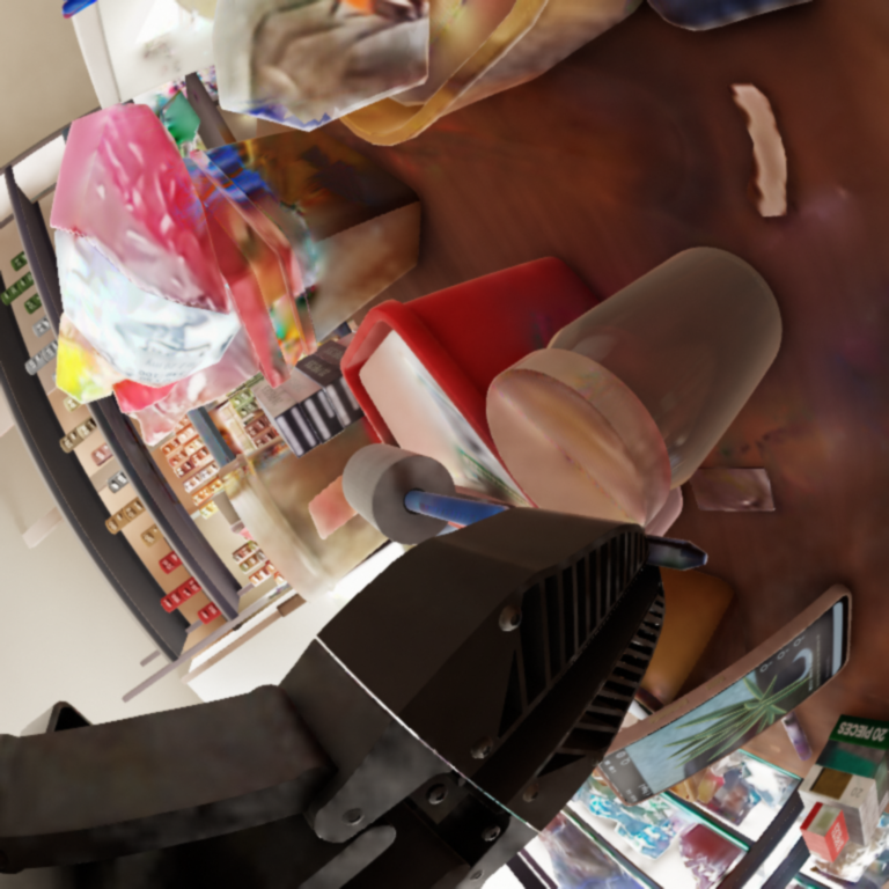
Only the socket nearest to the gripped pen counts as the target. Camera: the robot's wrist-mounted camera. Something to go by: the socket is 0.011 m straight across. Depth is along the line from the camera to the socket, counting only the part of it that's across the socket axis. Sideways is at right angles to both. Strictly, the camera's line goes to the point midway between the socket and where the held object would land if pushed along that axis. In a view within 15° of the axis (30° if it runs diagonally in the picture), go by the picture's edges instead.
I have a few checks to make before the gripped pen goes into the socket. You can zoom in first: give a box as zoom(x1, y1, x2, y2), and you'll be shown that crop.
zoom(340, 460, 460, 580)
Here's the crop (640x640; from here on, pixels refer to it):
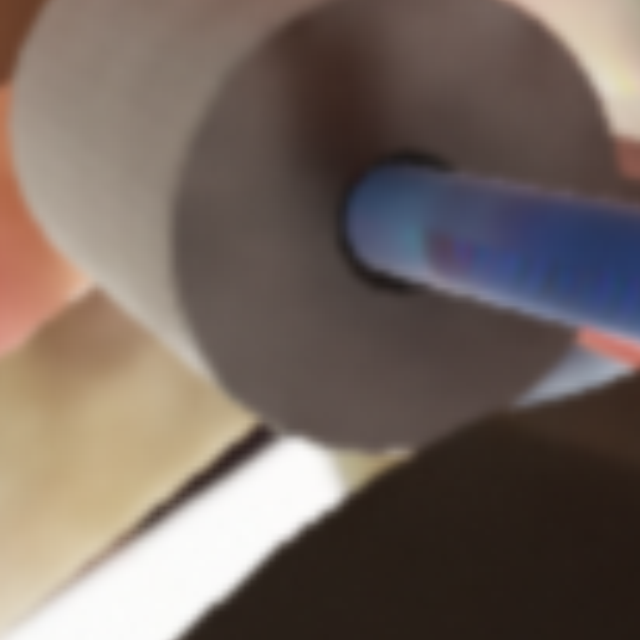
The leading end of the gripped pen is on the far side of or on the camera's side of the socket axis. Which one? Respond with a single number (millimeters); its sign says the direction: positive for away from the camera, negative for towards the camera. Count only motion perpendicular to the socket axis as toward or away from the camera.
-2.8
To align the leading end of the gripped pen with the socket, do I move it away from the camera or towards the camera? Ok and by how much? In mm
Away, 2.8 mm
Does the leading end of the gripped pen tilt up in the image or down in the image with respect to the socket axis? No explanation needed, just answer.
Down
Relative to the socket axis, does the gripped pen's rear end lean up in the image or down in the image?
Up
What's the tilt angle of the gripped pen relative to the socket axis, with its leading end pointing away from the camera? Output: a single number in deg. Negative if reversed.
-3.9
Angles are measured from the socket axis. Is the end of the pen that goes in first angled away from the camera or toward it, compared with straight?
toward
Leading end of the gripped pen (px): (377, 213)
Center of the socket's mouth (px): (405, 222)
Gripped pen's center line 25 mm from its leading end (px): (574, 258)
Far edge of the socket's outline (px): (463, 253)
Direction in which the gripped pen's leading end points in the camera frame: [-0.57, -0.01, 0.82]
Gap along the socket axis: 0.9 mm
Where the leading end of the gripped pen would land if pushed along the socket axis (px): (372, 211)
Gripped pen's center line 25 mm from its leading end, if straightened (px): (530, 296)
